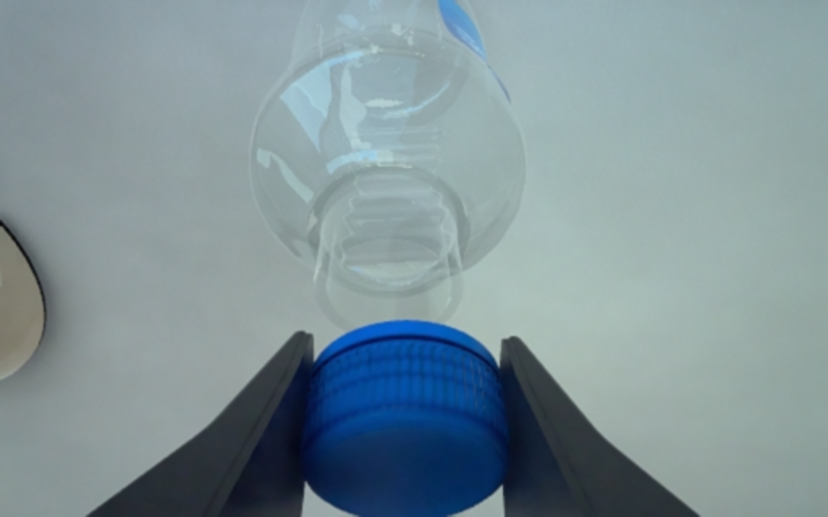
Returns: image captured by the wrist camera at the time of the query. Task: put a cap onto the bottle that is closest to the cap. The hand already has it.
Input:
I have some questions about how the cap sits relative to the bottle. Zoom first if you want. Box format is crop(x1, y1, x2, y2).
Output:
crop(220, 67, 670, 517)
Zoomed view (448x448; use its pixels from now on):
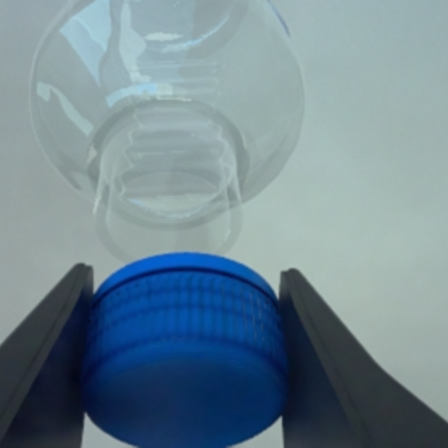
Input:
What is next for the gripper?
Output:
Swing the cap's rear end 3° toward the viewer, pivoting on its leading end. Move the cap 3 mm to the left and 9 mm toward the viewer. Then slide it straight on.
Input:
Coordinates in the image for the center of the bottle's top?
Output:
(168, 223)
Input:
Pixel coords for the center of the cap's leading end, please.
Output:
(184, 316)
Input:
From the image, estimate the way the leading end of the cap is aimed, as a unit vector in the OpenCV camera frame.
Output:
[-0.02, -0.65, 0.76]
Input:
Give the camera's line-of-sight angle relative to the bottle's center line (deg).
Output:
41°
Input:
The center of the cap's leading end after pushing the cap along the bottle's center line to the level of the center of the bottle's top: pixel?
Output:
(183, 259)
